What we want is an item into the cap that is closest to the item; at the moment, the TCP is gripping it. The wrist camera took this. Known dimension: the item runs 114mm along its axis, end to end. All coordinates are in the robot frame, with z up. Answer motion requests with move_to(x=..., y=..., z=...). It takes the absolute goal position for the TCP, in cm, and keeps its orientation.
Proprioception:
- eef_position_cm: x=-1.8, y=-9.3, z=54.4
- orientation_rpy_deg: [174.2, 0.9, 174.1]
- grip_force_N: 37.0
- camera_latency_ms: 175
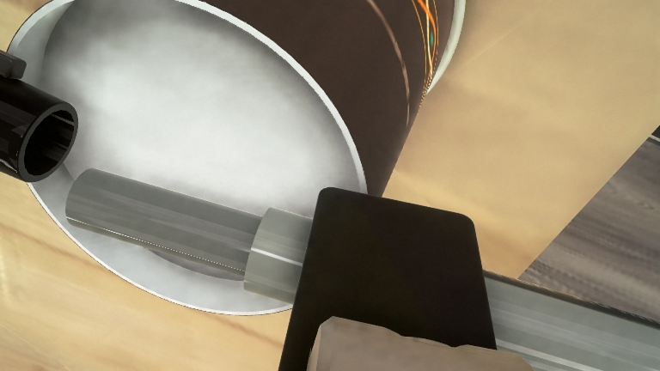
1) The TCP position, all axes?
x=-1.8, y=-9.3, z=54.4

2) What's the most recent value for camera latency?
175 ms
